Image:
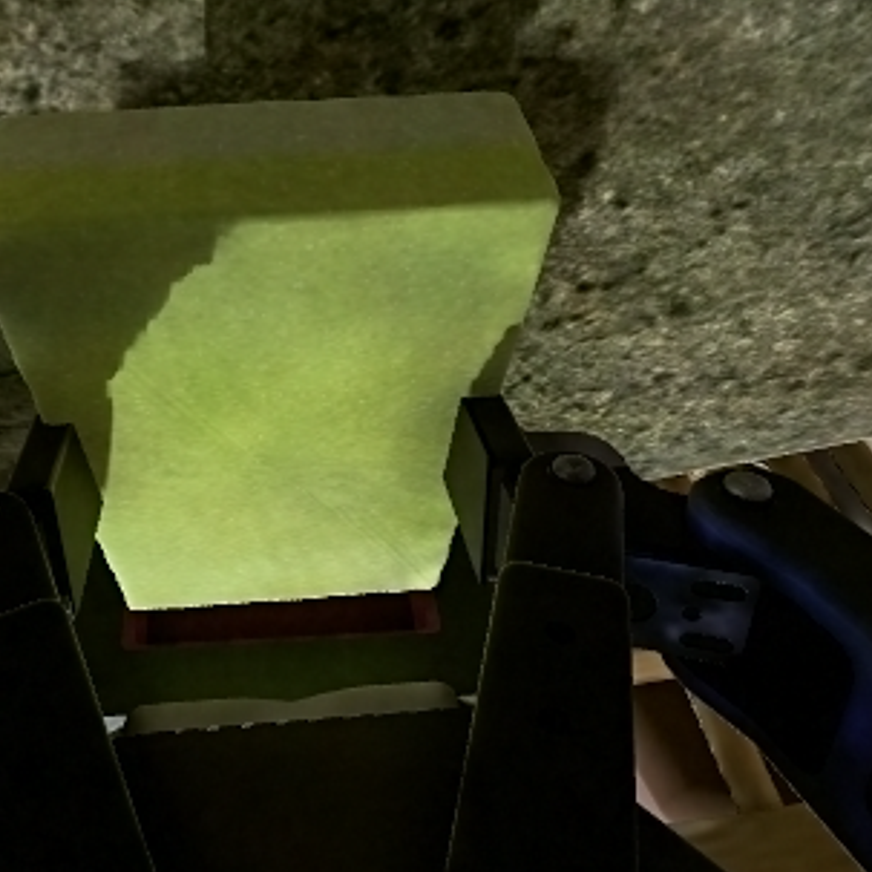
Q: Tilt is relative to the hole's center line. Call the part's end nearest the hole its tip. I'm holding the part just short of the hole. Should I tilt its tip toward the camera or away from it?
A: Toward the camera.

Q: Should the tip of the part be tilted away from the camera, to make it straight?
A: No

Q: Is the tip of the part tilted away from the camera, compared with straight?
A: Yes

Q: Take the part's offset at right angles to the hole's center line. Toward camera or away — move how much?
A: 3.7 mm away from the camera.

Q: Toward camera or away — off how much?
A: 3.7 mm toward the camera.

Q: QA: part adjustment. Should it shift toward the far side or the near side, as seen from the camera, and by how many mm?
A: Far side, 3.7 mm
